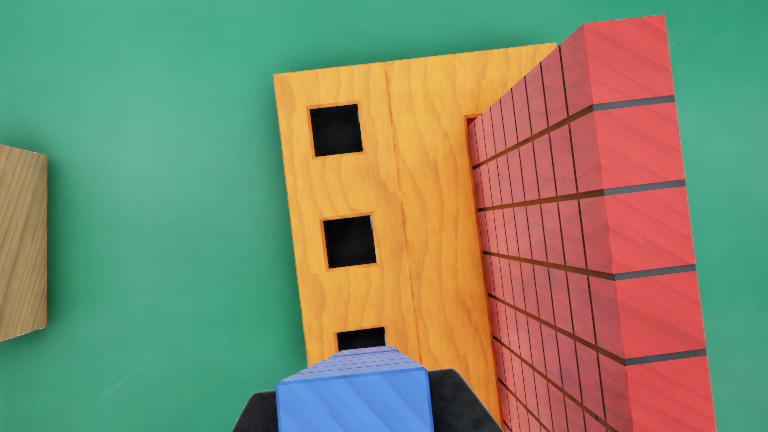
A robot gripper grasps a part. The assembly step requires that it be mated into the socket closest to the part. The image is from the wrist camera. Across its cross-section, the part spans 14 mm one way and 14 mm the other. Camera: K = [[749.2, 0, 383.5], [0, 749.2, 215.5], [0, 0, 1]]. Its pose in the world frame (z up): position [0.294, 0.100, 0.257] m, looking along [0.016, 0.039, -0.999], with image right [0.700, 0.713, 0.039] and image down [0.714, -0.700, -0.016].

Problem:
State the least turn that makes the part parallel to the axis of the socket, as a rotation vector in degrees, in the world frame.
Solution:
[5, 7, 0]
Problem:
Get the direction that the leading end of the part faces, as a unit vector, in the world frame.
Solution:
[0.12, -0.08, -0.99]
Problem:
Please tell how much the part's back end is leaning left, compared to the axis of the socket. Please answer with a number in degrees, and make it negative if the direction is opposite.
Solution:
+1.5
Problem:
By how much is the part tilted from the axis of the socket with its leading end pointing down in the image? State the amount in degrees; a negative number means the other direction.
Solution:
+8.1
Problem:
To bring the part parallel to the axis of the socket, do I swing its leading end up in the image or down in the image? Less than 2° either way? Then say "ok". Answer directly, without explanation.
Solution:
up
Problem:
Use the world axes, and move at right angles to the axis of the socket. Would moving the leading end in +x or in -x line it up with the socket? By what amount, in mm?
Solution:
1 mm -x
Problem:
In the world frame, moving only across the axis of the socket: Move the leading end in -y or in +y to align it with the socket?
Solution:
-y
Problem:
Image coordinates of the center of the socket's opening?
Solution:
(363, 354)
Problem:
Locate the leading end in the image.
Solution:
(368, 373)
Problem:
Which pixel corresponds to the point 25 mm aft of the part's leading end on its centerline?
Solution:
(368, 378)
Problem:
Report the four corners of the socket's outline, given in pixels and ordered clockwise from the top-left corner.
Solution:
(334, 331), (385, 325), (392, 376), (340, 383)
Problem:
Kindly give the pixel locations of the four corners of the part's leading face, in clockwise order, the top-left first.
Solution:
(341, 350), (391, 345), (396, 396), (345, 402)
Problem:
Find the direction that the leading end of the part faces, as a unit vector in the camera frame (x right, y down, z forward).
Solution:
[-0.01, 0.16, 0.99]
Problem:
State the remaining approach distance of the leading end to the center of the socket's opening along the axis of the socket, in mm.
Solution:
Hard to tell from nearly end-on: roughly 25 to 50 mm. A side view would settle it.
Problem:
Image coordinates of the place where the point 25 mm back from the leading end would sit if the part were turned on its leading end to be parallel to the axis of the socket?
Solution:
(370, 393)
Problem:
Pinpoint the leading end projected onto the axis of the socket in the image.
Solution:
(364, 374)
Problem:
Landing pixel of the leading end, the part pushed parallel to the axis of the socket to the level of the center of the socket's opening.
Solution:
(366, 353)
